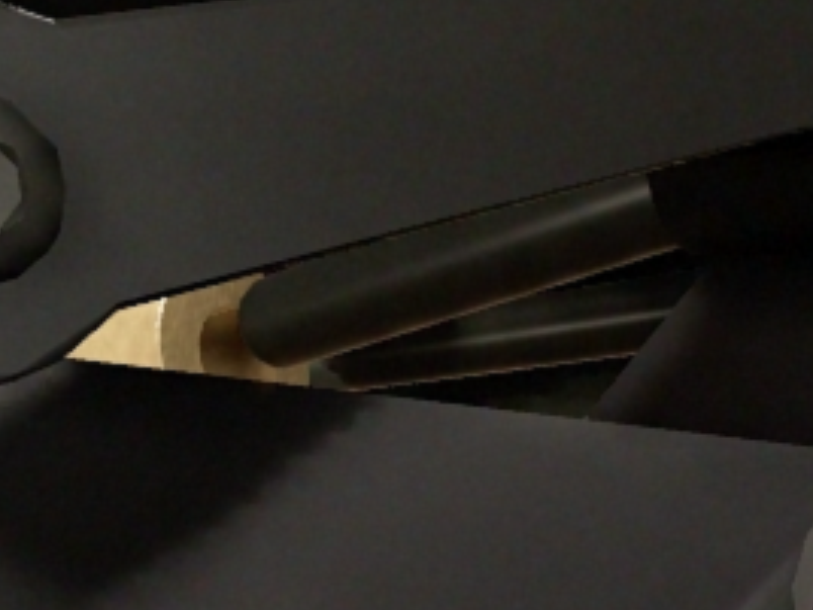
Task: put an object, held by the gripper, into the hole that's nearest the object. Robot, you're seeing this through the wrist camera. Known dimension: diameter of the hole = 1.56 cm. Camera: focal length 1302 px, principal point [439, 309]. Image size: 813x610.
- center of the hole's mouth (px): [239, 357]
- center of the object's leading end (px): [267, 326]
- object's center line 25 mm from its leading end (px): [405, 278]
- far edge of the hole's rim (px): [273, 346]
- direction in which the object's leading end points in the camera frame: [-0.79, 0.25, 0.56]
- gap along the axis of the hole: 8.3 mm
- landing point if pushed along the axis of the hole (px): [224, 339]
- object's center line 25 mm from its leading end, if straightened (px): [409, 281]
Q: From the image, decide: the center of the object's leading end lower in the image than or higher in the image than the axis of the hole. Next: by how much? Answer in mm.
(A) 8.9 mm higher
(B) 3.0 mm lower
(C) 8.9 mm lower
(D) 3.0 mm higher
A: D
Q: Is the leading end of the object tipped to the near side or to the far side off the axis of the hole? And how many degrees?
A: 1° to the far side
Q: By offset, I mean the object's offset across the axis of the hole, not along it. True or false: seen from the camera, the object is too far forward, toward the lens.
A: True
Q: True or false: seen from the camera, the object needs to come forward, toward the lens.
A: False
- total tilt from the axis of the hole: 2°
